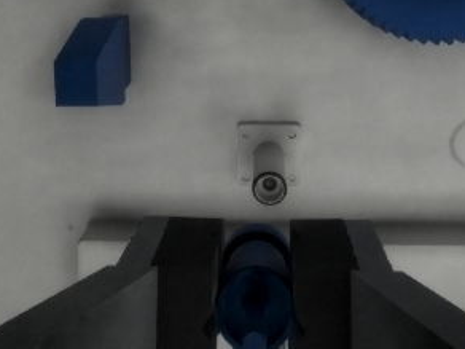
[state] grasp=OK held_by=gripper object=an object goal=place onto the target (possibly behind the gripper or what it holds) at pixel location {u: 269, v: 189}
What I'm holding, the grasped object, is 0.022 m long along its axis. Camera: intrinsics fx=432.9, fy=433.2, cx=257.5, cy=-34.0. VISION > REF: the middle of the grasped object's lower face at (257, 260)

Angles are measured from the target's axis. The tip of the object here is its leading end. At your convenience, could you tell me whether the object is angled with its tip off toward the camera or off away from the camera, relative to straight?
Away
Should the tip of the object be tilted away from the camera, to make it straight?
No
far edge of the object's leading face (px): (257, 301)
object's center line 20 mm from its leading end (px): (253, 331)
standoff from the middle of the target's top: 17.3 mm
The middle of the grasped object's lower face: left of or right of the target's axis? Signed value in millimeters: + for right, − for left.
-2.7
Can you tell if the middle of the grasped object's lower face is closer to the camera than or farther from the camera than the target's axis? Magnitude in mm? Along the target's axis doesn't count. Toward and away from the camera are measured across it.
farther, 4.0 mm
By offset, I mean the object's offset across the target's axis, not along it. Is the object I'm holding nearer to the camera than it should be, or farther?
It's farther than it should be.
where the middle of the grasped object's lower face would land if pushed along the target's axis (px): (258, 205)
